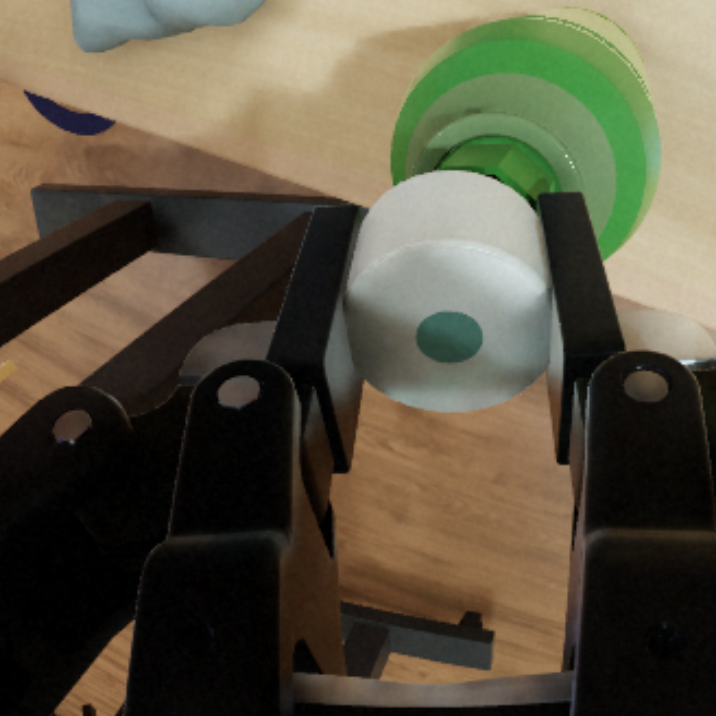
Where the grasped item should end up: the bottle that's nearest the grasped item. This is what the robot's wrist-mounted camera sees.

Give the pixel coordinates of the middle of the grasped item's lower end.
[452, 253]
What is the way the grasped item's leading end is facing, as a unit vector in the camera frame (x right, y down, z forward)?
[0.02, -0.54, 0.84]
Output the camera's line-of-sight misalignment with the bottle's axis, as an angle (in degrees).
23°
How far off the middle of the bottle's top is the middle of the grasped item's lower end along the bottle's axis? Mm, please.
5.0 mm
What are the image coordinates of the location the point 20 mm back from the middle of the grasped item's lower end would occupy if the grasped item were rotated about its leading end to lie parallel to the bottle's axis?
[415, 307]
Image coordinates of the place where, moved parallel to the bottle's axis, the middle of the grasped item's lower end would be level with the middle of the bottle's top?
[459, 242]
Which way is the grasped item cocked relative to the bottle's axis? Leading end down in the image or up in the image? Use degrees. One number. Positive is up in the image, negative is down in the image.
11
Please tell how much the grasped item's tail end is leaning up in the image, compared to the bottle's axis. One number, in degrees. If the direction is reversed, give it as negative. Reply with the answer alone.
-11
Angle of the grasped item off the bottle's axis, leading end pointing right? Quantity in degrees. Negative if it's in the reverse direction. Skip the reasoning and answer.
-13
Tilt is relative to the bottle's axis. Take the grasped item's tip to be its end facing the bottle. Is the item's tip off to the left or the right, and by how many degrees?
The left, 13°
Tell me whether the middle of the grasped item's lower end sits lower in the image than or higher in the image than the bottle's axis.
Lower
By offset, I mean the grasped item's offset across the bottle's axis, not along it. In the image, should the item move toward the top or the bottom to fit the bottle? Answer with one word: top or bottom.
top
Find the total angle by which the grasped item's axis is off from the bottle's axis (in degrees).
17°
